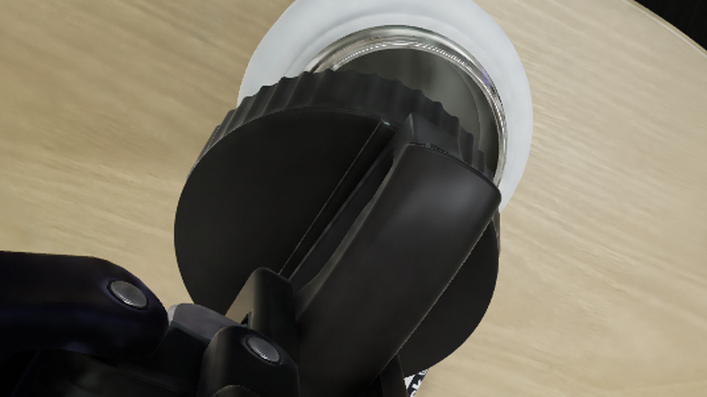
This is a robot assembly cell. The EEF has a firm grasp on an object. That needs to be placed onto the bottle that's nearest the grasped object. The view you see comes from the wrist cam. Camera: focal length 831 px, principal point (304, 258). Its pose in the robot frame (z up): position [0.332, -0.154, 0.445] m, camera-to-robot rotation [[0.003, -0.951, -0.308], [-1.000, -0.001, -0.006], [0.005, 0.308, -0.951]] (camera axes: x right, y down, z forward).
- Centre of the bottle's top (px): (396, 154)
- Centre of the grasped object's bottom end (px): (343, 214)
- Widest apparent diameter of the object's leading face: 306 px
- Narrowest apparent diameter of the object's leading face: 264 px
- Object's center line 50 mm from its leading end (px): (307, 350)
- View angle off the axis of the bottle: 12.6 degrees
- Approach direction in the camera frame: [0.00, -0.31, 0.95]
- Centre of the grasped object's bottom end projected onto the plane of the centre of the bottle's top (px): (337, 182)
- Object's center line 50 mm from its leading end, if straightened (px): (358, 290)
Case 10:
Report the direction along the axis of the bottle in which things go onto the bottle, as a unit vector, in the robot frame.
[0.00, 0.00, -1.00]
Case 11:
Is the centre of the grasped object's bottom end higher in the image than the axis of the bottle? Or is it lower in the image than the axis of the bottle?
Lower
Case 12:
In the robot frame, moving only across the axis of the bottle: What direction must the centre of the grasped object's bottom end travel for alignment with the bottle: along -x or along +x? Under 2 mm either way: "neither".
+x
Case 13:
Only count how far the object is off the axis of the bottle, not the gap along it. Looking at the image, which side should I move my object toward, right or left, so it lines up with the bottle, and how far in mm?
Right, 15.4 mm
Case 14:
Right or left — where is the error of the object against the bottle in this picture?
Left
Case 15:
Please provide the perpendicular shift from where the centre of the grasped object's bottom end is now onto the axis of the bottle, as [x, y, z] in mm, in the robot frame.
[7.7, -15.4, 0.0]
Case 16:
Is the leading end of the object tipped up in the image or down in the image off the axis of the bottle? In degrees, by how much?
Up, 14.1 degrees
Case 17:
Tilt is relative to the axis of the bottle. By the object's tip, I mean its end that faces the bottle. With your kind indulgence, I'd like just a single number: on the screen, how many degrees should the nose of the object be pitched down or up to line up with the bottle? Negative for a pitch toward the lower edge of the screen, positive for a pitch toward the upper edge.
-14.1°
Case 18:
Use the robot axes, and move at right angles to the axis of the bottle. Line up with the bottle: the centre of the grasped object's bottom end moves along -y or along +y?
-y
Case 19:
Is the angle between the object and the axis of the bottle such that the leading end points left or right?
Right
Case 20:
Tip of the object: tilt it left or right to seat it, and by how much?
Left by 9.8°
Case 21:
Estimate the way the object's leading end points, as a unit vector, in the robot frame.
[0.24, -0.17, -0.95]
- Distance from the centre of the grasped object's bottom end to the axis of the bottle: 17.2 mm
